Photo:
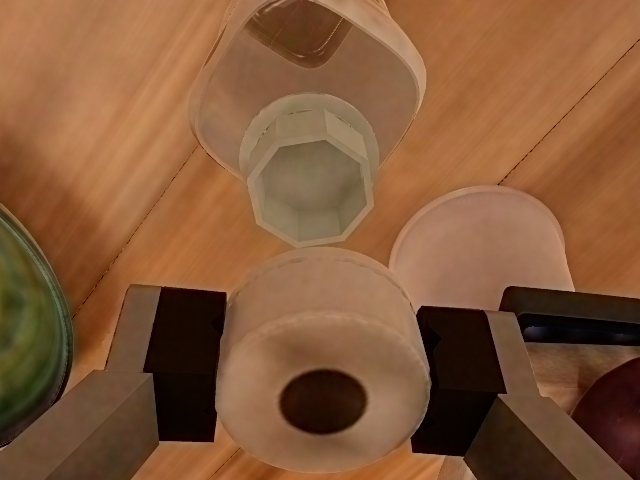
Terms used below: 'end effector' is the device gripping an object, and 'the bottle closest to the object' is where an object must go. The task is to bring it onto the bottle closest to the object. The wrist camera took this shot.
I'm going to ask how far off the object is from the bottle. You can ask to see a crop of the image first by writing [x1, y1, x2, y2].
[140, 80, 520, 460]
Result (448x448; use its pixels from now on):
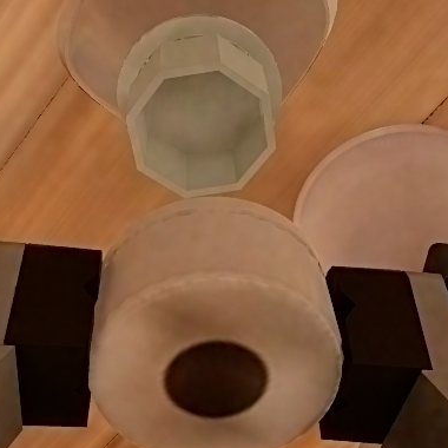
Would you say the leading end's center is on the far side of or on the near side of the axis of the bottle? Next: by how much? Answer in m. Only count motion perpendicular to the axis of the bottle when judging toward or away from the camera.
Far side, 0.0090 m
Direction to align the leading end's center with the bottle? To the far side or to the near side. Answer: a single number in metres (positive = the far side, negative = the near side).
-0.0090
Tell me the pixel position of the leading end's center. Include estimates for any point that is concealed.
(211, 290)
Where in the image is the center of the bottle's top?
(201, 132)
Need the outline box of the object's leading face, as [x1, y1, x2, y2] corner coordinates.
[98, 194, 323, 373]
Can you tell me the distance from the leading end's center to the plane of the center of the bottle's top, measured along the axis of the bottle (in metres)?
0.0319 m
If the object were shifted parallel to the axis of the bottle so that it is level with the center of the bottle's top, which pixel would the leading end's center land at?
(205, 178)
